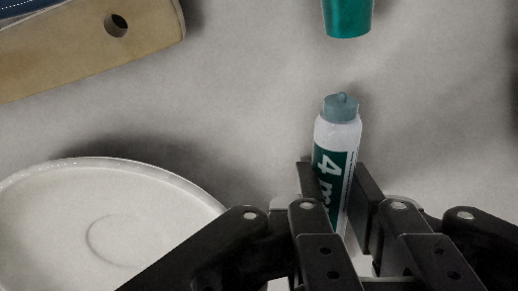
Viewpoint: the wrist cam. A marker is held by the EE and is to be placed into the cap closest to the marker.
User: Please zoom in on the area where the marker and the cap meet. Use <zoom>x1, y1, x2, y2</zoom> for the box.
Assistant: <zoom>190, 0, 450, 260</zoom>
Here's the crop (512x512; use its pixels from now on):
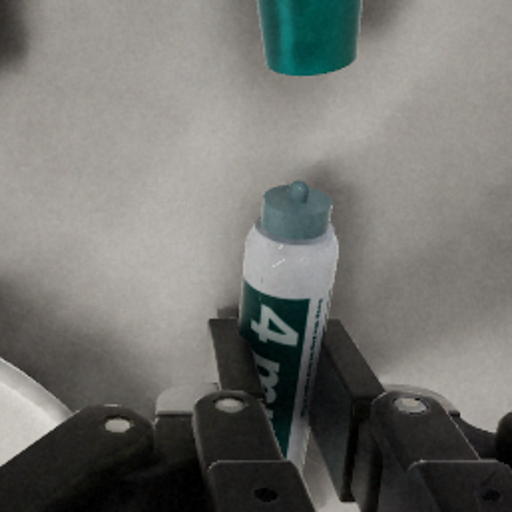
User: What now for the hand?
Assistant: Swing the marker's back end 8° to the right and 5° further from the camera, pivoting on its leading end. Move the marker 2.4 mm to the right. Then guide it straight in.
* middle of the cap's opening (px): (310, 59)
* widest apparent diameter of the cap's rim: 83 px
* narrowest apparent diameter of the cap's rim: 29 px
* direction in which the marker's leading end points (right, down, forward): [0.01, -0.85, -0.53]
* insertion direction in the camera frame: [-0.15, -0.81, -0.57]
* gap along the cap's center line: 22.6 mm
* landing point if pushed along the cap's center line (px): (295, 59)
